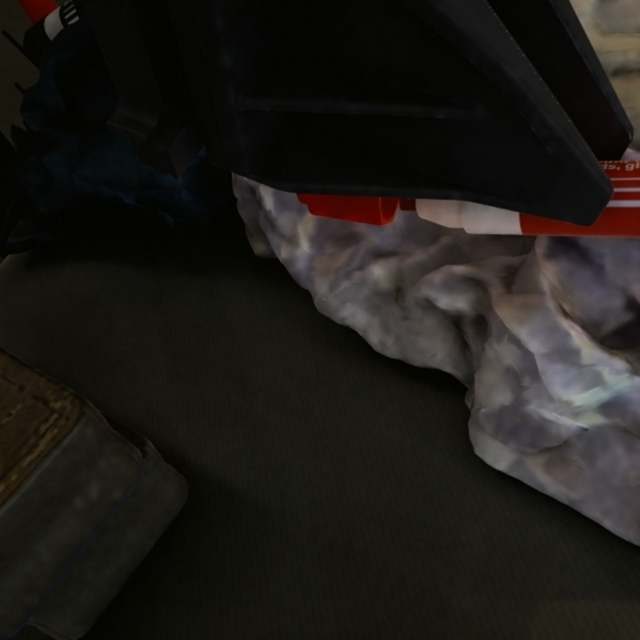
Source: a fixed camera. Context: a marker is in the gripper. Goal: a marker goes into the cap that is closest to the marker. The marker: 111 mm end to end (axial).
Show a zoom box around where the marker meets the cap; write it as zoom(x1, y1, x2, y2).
zoom(340, 130, 470, 260)
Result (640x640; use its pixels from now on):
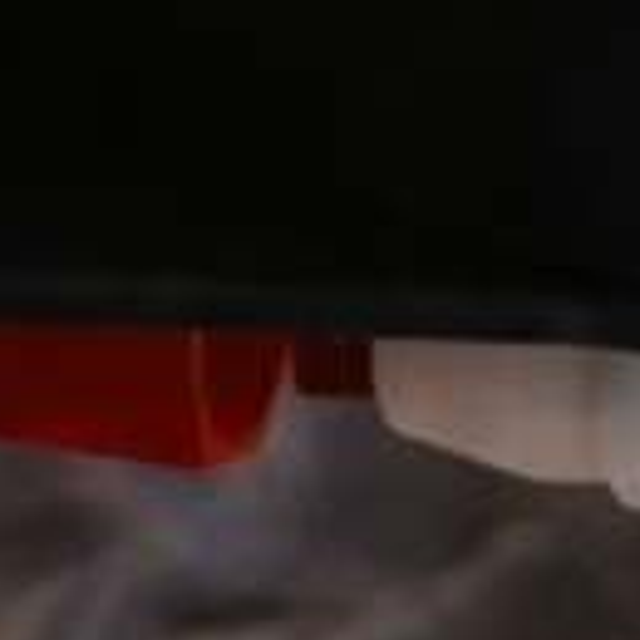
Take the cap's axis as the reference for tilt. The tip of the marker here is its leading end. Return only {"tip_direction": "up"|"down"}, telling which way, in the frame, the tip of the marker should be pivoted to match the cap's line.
{"tip_direction": "up"}
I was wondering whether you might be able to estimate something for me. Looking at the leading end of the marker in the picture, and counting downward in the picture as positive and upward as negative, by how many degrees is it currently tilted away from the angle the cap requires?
+6°
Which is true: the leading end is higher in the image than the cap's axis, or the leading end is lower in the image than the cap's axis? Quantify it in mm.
1 mm lower
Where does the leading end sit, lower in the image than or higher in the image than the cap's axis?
Lower
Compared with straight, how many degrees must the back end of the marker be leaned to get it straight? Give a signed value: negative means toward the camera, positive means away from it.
+4°
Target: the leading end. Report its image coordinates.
[297, 347]
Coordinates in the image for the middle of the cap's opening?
[248, 315]
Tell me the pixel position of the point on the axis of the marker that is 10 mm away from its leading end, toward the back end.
[472, 346]
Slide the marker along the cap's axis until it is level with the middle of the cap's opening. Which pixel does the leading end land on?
[250, 342]
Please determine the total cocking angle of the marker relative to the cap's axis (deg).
7
